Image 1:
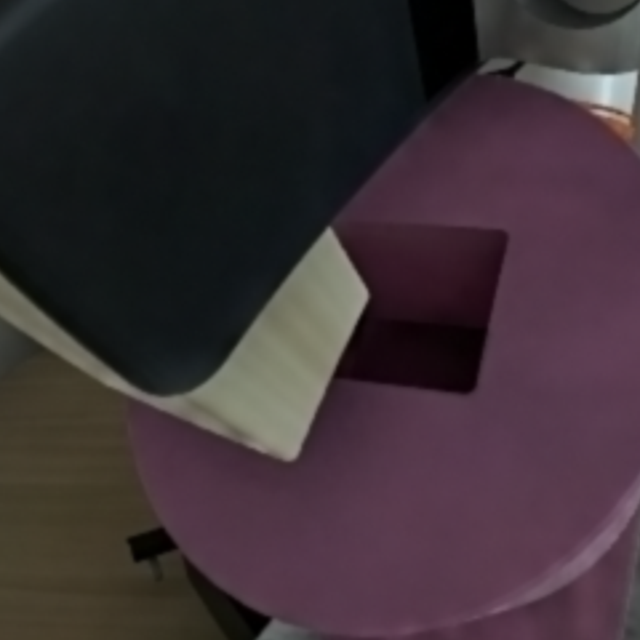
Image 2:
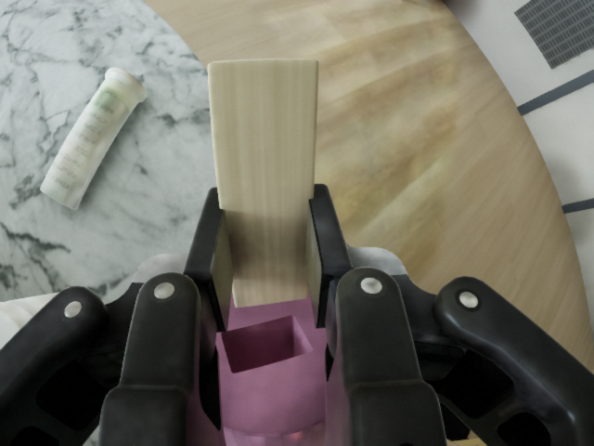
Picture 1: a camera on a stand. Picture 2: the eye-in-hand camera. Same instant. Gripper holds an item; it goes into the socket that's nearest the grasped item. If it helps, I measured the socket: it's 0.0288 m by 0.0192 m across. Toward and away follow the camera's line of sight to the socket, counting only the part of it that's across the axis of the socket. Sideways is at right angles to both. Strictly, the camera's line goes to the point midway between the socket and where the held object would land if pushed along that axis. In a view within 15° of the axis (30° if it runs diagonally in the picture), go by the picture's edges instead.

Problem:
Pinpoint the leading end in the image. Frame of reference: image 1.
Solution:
[223, 340]
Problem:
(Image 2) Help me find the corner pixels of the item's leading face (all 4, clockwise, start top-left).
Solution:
[232, 278], [298, 270], [308, 299], [235, 309]
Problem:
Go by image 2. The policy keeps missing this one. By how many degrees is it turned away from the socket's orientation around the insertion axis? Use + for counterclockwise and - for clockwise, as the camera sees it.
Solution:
-9°
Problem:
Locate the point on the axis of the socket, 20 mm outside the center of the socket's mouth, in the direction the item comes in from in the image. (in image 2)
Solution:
[261, 301]
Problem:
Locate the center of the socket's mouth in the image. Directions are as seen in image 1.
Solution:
[367, 296]
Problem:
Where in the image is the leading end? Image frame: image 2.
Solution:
[269, 288]
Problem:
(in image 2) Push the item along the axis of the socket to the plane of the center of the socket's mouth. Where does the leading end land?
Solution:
[270, 316]
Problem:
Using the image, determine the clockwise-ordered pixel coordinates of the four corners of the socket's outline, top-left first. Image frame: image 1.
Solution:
[287, 220], [510, 230], [474, 395], [237, 366]
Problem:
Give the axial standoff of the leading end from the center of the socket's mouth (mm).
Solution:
14.3 mm
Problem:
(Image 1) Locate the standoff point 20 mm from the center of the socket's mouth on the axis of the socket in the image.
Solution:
[289, 191]
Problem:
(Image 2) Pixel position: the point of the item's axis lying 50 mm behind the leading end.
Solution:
[262, 150]
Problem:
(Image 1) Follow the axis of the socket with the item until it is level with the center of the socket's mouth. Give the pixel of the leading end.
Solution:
[294, 390]
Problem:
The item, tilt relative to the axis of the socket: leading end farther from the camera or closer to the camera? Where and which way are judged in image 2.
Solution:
farther
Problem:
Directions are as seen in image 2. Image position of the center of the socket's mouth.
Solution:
[265, 342]
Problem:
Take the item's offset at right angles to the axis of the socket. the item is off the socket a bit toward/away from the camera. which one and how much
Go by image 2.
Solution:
away, 12.6 mm
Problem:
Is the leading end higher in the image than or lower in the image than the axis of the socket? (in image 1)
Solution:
lower
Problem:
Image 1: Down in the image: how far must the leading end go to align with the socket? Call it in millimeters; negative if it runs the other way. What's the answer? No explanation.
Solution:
-12.9
